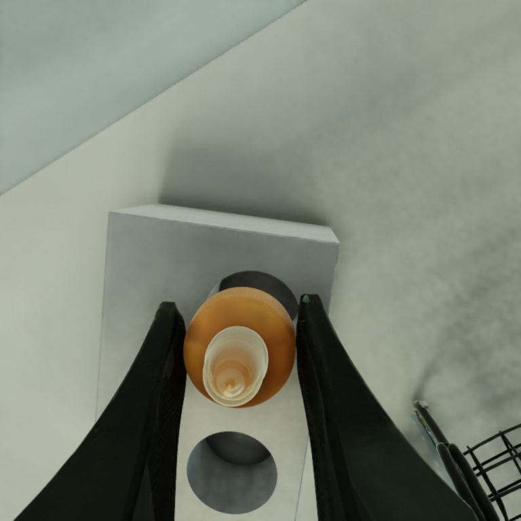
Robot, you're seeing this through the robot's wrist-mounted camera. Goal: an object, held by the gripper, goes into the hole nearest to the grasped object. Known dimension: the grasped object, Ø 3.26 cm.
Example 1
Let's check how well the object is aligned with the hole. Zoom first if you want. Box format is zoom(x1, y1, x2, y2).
zoom(30, 211, 340, 521)
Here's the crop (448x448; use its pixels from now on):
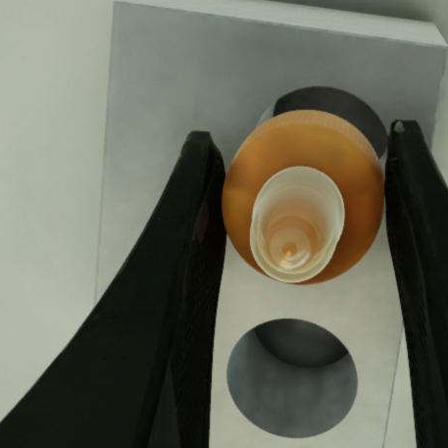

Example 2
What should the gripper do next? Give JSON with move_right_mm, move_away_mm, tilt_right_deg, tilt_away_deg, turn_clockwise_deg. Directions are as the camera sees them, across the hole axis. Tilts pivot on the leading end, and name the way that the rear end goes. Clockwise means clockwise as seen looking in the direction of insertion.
{"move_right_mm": 0.5, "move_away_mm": -1.9, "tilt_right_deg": 0, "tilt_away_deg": 13, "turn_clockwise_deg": 0}

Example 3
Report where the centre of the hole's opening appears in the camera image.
[320, 155]

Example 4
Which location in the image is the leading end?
[306, 186]

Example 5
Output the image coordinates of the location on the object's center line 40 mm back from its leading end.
[291, 223]

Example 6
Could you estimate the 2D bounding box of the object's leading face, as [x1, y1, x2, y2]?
[229, 109, 383, 264]

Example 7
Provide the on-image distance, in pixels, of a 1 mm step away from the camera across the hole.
4.1

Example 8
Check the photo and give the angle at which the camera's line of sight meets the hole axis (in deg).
18.2 deg

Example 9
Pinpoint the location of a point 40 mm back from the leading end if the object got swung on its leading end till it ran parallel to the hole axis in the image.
[273, 277]

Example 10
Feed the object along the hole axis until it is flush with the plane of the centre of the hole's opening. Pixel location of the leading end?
[315, 162]
